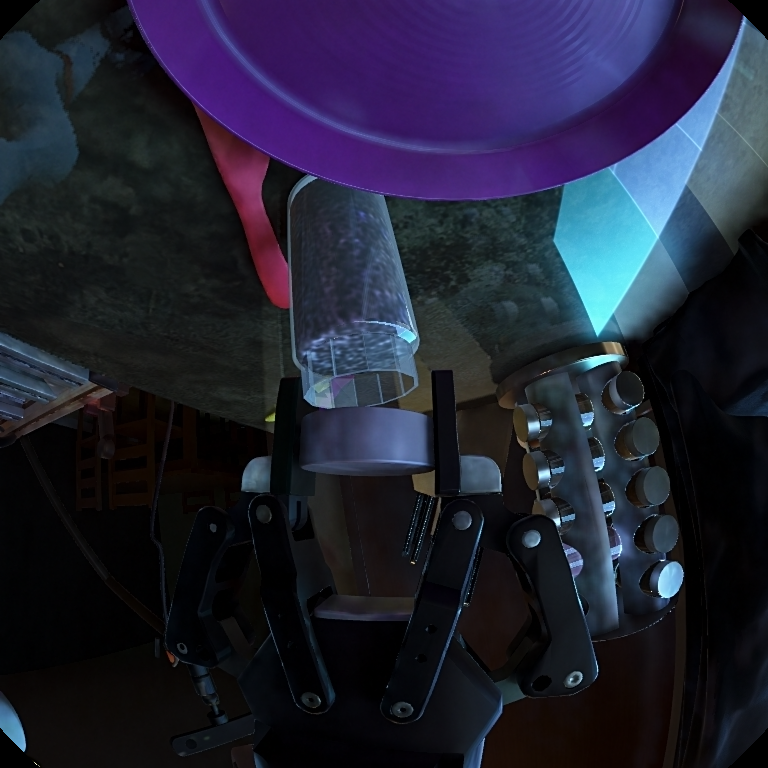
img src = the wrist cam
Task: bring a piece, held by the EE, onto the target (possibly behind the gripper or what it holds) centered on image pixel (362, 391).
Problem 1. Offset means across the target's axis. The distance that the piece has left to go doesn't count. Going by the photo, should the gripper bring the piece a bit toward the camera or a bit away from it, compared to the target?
A bit toward the camera, 4.9 mm.
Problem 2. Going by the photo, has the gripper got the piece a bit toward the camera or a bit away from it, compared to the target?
A bit away from the camera, 4.9 mm.
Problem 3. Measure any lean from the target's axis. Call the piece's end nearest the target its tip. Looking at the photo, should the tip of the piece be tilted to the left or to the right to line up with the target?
To the left.
